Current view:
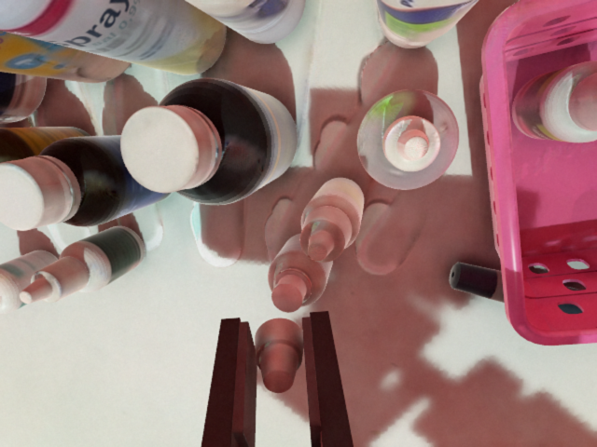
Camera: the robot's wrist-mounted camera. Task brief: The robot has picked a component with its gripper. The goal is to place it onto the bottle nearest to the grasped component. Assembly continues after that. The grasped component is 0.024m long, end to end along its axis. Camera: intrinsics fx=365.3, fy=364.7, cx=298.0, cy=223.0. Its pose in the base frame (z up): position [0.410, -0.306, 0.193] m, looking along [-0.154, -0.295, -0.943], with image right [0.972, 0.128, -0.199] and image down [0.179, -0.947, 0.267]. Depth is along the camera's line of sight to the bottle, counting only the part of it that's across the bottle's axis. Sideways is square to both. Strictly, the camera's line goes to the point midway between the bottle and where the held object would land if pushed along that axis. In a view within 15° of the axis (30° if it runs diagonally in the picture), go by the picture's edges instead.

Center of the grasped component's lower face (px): x=279, y=338
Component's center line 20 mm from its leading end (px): x=278, y=373
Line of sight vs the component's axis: 35.8°
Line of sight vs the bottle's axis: 30.3°
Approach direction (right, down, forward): [0.20, -0.27, 0.94]
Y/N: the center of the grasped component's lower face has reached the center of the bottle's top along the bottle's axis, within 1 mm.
No
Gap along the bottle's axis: 2.10 cm
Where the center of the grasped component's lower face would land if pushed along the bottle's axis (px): x=291, y=312
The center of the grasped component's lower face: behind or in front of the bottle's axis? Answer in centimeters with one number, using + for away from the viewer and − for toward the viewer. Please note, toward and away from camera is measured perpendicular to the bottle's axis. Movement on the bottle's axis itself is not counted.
0.56
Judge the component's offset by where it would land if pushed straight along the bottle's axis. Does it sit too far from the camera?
Yes.
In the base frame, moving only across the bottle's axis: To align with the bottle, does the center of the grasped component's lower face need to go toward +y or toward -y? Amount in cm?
+y, 0.65 cm
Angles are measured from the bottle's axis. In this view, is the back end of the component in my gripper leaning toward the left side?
No
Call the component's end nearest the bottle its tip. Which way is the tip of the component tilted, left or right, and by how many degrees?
Left, 13.1 degrees
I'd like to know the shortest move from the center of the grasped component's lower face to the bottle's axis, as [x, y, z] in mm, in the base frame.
[-2.8, 6.5, 0.0]
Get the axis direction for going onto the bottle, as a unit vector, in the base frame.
[0.00, 0.00, -1.00]
